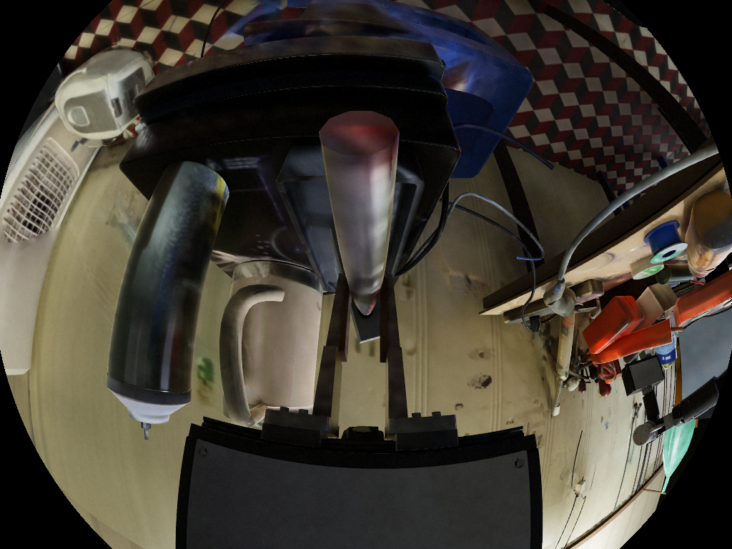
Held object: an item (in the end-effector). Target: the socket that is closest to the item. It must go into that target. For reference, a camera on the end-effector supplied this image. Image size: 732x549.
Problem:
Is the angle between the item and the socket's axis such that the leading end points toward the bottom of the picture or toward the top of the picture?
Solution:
Down

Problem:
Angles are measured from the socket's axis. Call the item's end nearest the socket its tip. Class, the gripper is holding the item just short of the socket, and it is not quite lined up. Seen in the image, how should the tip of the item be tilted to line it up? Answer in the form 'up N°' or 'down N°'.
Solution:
up 3°

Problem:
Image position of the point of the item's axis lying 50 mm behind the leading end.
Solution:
(365, 286)

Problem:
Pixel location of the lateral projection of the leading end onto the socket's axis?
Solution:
(366, 309)

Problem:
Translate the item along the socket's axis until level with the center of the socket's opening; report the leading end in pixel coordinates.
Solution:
(365, 310)

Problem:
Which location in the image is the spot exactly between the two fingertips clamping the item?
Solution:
(365, 283)

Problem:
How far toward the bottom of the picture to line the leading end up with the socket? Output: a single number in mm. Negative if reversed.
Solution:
-0.5

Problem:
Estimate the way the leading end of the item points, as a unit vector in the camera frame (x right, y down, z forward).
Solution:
[0.01, 0.39, 0.92]

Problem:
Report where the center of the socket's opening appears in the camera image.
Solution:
(365, 310)

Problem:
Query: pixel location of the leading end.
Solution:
(366, 310)

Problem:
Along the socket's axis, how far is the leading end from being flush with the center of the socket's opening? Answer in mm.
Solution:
Unclear from nearly end-on: probably 0 to 17 mm. A look from the side would settle it.

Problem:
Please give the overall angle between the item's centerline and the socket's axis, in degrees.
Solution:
7°
